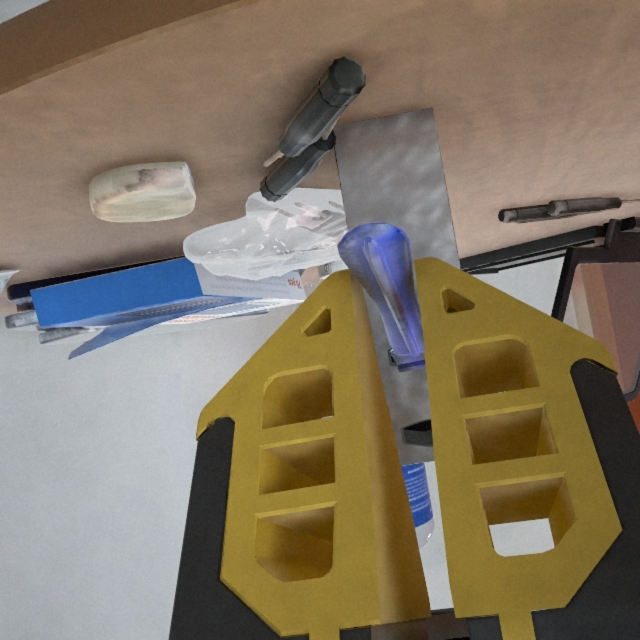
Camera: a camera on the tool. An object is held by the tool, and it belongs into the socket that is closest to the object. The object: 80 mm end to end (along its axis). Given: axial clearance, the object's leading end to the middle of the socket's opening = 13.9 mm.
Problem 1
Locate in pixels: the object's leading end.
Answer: [421, 362]
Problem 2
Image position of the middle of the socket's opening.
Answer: [416, 354]
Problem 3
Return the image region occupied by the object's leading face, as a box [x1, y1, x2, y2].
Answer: [397, 352, 445, 373]
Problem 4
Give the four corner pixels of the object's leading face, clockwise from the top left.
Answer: [397, 361], [442, 352], [445, 364], [399, 373]
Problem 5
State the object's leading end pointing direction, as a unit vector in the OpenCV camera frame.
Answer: [0.22, 0.29, 0.93]
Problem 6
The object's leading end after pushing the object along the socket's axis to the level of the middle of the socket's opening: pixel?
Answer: [418, 361]
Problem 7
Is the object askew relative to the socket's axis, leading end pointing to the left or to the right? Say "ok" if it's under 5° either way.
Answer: right
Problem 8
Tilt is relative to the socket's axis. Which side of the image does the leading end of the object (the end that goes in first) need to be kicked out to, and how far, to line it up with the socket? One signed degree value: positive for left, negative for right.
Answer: 7.9°
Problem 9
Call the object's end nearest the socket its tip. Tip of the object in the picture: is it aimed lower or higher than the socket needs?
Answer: lower
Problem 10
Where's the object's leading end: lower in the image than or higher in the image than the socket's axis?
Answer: lower
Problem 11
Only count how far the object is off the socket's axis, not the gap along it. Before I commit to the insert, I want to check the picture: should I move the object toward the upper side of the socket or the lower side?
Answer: Move it toward the upper side in the picture.
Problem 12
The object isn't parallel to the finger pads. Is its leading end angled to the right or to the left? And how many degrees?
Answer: 0.0°
